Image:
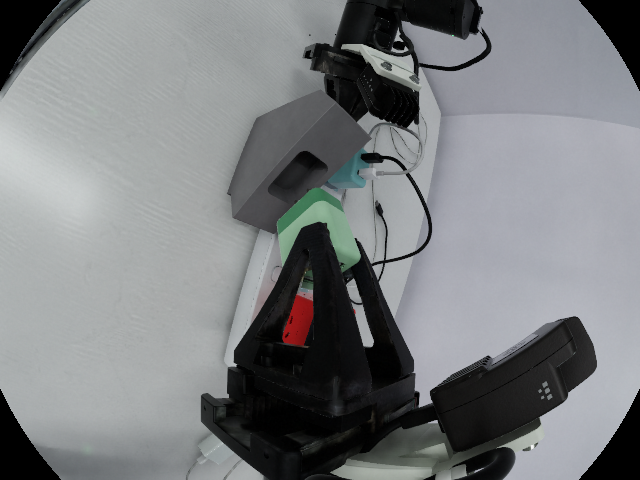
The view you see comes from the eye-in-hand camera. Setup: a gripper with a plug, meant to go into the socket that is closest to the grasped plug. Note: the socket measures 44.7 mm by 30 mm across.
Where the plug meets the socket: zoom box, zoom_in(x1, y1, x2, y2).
zoom_in(220, 110, 340, 230)
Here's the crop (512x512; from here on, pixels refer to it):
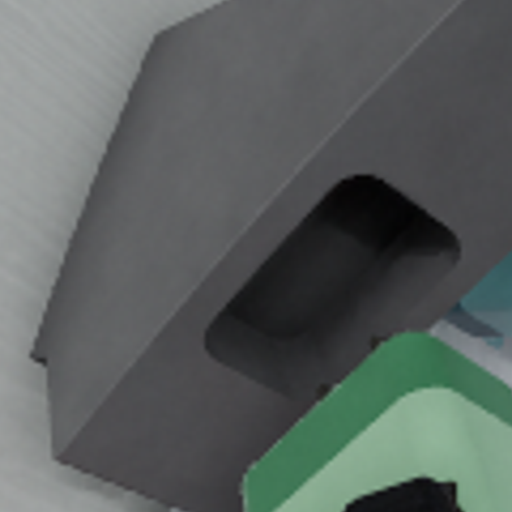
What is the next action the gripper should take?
Swing the plug's rear end 6 degrees right, pivoting on its leading end. Then guide it straight in.
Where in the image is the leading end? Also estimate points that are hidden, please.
[357, 367]
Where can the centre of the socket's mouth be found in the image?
[332, 295]
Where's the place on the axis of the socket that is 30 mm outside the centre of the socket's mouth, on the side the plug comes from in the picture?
[378, 403]
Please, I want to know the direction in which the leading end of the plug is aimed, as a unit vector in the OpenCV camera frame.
[-0.21, -0.78, 0.60]
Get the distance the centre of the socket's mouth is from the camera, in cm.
18.5 cm
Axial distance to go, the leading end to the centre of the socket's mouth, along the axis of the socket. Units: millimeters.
20.7 mm
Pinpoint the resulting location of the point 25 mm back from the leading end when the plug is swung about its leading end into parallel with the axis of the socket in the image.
[402, 473]
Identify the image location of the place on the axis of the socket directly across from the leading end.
[362, 367]
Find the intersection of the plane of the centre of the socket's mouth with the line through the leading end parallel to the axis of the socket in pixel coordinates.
[327, 296]
